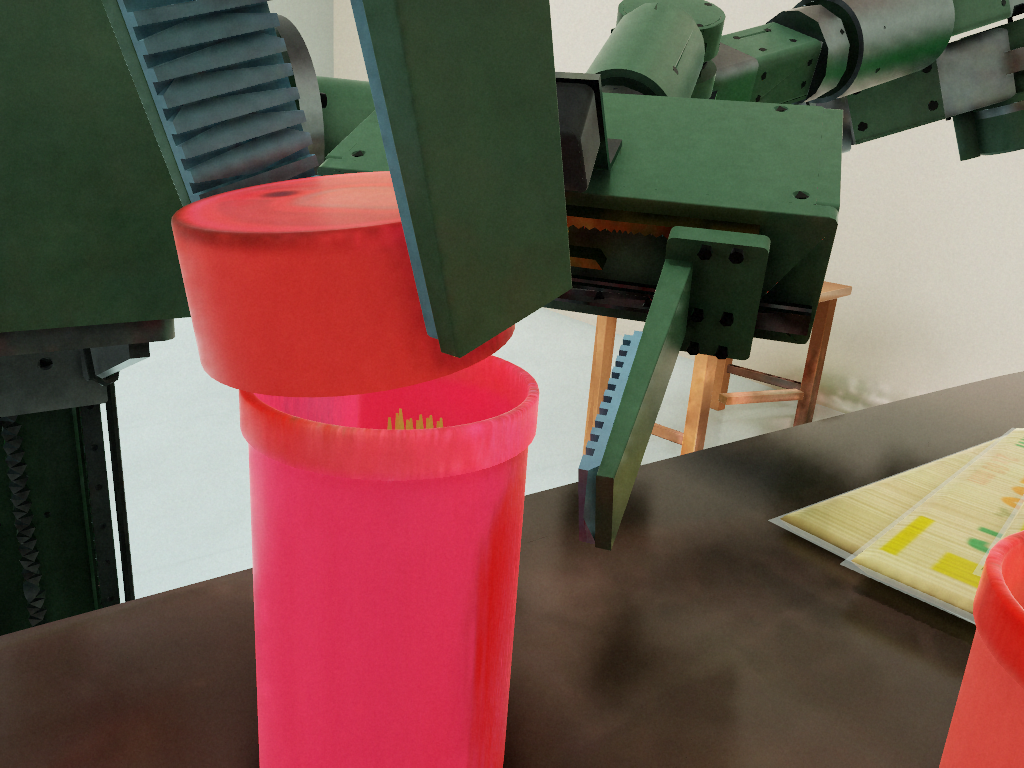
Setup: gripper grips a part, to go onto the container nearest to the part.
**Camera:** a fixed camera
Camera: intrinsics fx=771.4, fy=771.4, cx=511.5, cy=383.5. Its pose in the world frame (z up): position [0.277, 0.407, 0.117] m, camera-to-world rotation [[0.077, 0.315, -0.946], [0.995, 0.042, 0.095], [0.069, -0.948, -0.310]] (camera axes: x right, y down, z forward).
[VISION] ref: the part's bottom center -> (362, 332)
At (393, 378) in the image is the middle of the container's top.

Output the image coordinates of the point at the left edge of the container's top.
(239, 375)

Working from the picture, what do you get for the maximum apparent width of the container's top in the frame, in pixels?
299 px

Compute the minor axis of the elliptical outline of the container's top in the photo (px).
94 px

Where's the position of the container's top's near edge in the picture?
(396, 433)

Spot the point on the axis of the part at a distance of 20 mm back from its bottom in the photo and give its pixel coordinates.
(345, 212)

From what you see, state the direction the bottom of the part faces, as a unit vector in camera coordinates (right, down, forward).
[0.05, 0.91, 0.41]

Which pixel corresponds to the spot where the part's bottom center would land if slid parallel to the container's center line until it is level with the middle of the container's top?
(362, 365)

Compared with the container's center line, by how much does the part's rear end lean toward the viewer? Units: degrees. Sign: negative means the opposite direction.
5

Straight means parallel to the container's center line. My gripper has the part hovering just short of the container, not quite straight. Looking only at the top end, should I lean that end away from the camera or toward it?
Away from the camera.

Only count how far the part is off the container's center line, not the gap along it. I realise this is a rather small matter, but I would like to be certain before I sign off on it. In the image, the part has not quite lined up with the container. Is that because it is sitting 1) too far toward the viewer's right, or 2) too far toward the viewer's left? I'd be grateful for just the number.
2

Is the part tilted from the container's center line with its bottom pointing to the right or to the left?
Right

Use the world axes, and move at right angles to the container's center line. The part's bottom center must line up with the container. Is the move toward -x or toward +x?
+x

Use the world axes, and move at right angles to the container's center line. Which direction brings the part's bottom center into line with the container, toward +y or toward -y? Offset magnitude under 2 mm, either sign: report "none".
+y

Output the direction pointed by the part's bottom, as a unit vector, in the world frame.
[-0.09, 0.13, -0.99]

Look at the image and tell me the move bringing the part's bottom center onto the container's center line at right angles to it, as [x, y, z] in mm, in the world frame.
[5.9, 5.7, 0.0]

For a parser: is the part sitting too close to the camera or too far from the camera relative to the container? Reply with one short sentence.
It is too far from the camera.

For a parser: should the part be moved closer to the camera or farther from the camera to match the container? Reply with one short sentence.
It should be moved closer to the camera.
